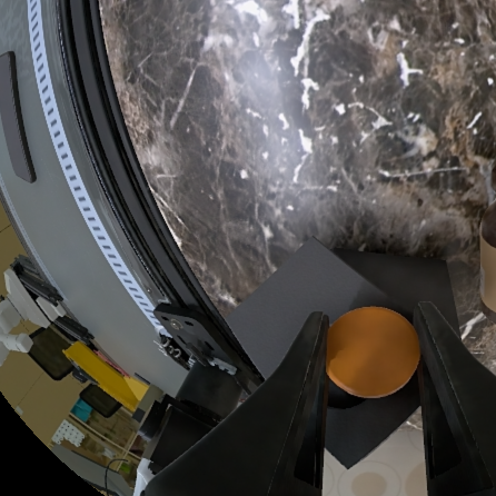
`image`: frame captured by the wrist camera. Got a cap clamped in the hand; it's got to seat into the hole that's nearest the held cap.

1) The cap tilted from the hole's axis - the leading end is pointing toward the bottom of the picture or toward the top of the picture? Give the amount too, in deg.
Down, 8°
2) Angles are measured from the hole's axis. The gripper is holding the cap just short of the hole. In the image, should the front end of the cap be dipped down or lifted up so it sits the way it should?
up
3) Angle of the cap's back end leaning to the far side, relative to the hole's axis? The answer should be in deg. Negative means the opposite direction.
-9
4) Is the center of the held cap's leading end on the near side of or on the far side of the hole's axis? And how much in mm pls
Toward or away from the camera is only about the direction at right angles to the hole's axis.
Near side, 13 mm
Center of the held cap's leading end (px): (372, 356)
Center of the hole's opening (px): (336, 365)
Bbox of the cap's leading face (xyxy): [327, 317, 416, 397]
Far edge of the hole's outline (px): (297, 349)
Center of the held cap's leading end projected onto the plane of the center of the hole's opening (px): (374, 357)
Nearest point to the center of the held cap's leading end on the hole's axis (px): (332, 364)
